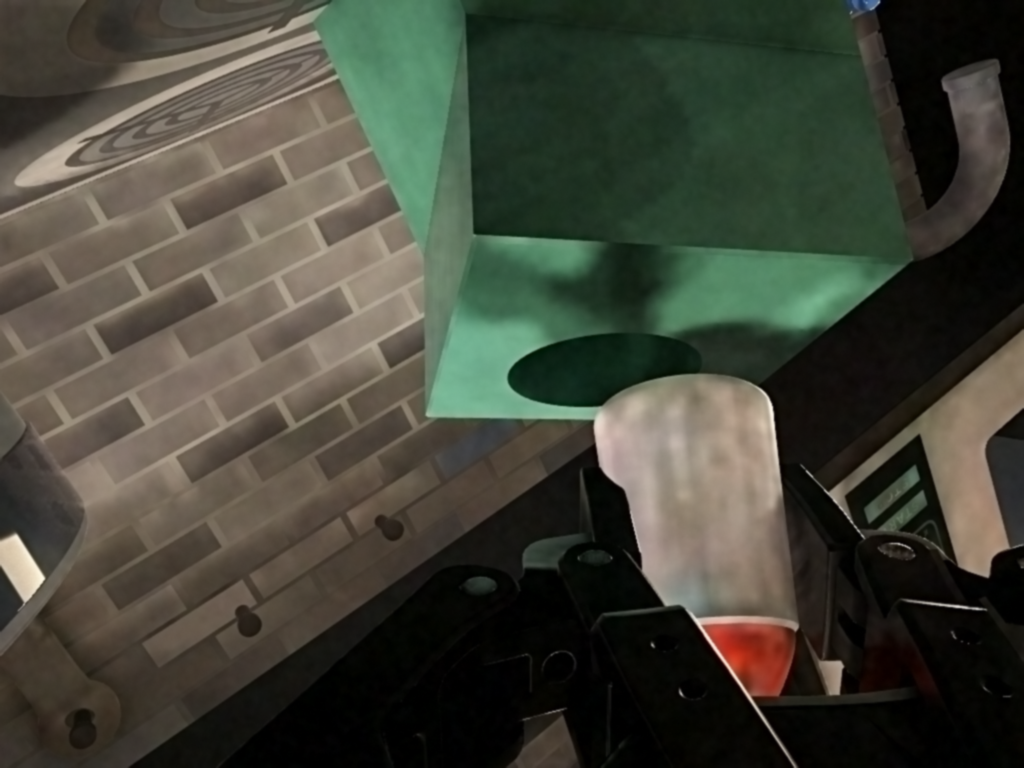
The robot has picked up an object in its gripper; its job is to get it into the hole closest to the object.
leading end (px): (680, 409)
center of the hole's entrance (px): (604, 373)
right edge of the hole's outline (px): (702, 362)
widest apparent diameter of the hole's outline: 195 px
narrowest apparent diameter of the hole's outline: 72 px
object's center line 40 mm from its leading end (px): (705, 605)
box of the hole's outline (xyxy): [508, 332, 702, 407]
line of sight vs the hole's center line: 68 degrees
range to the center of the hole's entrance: 16.8 cm
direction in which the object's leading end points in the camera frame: [-0.03, -0.89, 0.45]
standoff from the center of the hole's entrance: 5.9 mm
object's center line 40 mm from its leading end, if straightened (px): (706, 608)
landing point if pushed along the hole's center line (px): (676, 382)
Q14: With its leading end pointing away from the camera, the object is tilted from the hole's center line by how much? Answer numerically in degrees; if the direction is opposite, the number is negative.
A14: 5
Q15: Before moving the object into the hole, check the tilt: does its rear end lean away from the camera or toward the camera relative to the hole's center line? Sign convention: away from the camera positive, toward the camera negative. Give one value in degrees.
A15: -5
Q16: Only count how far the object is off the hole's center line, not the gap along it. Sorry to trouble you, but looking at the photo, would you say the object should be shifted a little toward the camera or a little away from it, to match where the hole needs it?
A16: toward
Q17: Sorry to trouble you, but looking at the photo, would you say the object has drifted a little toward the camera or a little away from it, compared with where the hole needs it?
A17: away
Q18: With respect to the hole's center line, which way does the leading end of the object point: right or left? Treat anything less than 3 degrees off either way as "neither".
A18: neither
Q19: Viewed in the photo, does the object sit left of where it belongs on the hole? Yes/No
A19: No
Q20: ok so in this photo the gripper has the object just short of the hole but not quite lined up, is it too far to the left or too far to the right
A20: too far to the right
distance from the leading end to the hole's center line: 17.3 mm
